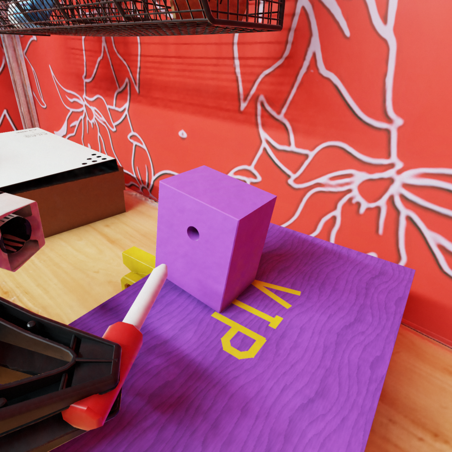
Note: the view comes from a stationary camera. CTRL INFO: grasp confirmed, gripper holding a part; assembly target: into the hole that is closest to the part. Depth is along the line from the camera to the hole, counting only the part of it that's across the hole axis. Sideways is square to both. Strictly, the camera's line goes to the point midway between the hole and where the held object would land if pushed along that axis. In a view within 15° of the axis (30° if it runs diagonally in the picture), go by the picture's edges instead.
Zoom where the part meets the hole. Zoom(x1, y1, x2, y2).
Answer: zoom(80, 180, 230, 330)
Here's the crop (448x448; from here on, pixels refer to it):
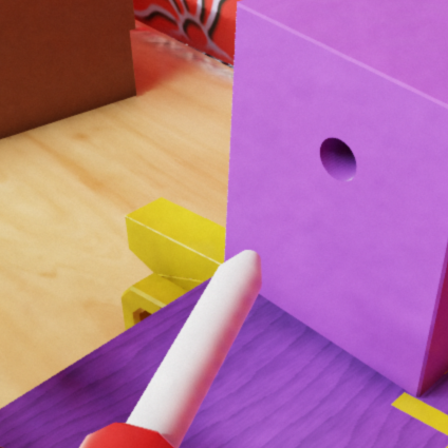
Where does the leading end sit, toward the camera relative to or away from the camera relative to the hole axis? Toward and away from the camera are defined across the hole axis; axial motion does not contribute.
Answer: Toward
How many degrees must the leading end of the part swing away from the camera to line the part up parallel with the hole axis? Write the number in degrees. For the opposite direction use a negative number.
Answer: -16
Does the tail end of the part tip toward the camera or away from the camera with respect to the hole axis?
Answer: Toward
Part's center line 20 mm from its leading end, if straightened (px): (161, 314)
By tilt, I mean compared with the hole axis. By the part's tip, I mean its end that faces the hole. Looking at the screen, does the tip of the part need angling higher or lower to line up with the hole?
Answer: Lower
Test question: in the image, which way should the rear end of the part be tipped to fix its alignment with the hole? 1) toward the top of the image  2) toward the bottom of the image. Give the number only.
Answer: 1
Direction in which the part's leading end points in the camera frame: [0.18, -0.51, 0.84]
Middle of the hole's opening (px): (338, 159)
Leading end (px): (251, 257)
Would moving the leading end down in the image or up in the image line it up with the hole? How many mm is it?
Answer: Up, 7 mm
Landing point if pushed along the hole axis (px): (362, 187)
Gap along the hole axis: 31 mm
